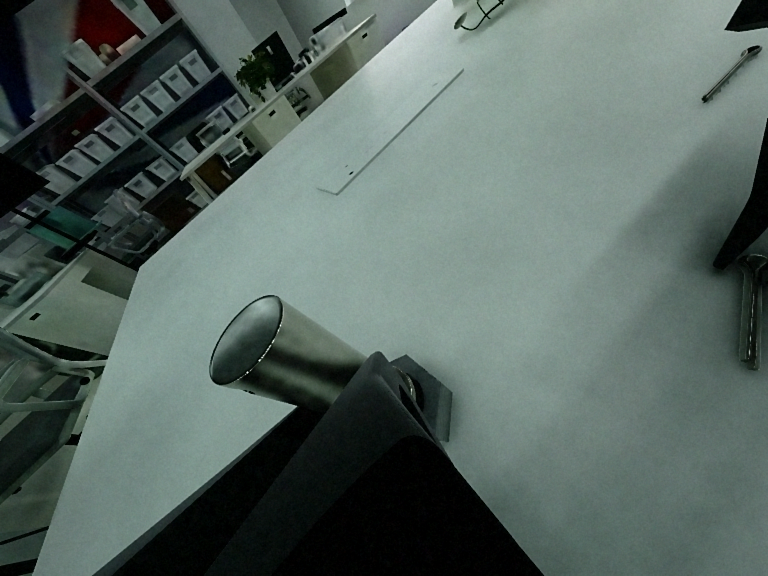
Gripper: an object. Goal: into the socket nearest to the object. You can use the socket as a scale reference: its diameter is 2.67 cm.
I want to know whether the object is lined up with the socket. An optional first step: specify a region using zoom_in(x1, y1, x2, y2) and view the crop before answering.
zoom_in(220, 220, 520, 520)
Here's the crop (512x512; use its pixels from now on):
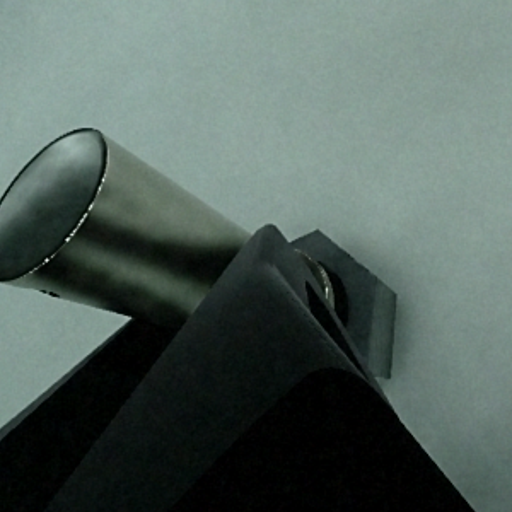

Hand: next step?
Shift the object 1.6 mm up in the image and 4.8 mm farther from the camera. Then guide it straight in.
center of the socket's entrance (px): (302, 308)
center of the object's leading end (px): (282, 306)
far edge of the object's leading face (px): (240, 289)
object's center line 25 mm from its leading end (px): (223, 279)
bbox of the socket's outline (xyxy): [261, 259, 348, 364]
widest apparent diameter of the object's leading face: 124 px
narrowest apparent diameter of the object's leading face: 99 px
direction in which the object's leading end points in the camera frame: [0.45, 0.55, 0.70]
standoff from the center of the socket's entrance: 20.6 mm
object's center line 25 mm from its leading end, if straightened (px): (224, 283)
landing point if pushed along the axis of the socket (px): (315, 320)
